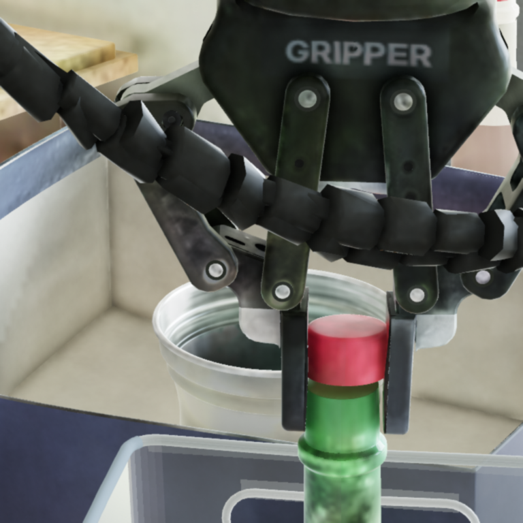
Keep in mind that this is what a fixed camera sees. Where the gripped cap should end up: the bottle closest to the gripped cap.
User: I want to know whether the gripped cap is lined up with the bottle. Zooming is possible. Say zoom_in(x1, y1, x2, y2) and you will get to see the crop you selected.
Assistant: zoom_in(270, 310, 410, 450)
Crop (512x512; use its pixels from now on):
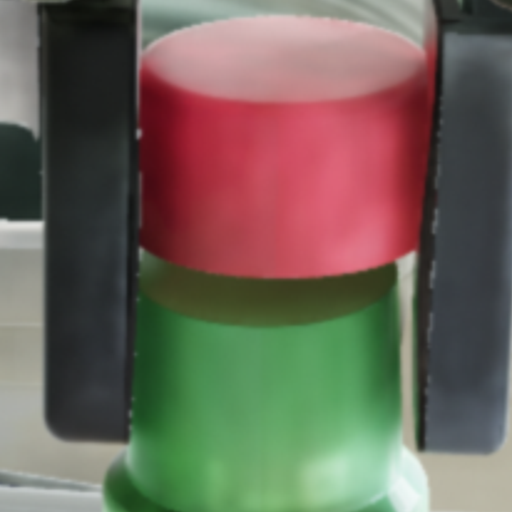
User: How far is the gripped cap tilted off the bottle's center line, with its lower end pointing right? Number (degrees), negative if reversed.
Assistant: 0
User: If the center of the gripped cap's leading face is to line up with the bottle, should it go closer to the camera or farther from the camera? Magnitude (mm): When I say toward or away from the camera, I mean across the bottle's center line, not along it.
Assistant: 1 mm closer
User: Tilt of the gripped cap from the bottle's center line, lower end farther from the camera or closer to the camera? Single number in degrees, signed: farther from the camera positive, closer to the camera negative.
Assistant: -4
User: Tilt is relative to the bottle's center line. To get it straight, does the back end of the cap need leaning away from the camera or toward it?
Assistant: Toward the camera
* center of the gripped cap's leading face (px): (279, 227)
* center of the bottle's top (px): (264, 270)
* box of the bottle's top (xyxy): [130, 215, 399, 327]
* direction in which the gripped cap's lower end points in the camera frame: [0.01, 0.96, 0.29]
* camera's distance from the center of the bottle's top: 57.0 cm
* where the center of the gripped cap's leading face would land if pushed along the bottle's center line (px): (279, 264)
